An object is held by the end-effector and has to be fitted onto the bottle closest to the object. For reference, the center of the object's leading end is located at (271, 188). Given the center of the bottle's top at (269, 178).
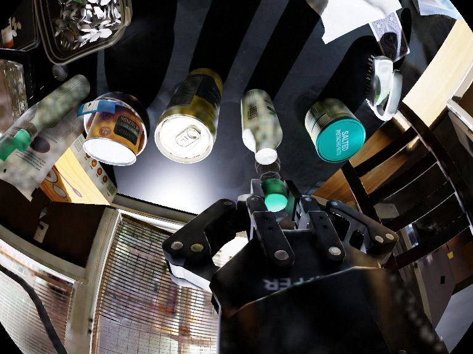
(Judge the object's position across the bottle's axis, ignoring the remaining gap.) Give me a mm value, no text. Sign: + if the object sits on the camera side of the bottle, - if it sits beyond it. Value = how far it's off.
-2.5
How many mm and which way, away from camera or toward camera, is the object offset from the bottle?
2.5 mm away from the camera.
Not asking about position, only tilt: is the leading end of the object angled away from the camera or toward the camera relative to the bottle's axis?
Away
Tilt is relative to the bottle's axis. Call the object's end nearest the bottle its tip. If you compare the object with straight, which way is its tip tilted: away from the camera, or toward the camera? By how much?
Away from the camera, 8 degrees
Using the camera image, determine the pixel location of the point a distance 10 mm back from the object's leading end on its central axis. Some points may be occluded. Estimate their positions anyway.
(272, 196)
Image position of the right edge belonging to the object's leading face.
(285, 186)
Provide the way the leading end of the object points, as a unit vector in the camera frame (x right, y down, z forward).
[0.02, -0.64, 0.77]
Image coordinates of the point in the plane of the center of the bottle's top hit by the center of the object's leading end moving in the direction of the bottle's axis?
(270, 180)
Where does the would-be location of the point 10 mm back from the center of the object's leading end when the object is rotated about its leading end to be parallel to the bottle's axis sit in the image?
(272, 197)
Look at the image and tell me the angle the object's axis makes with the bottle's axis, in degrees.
8
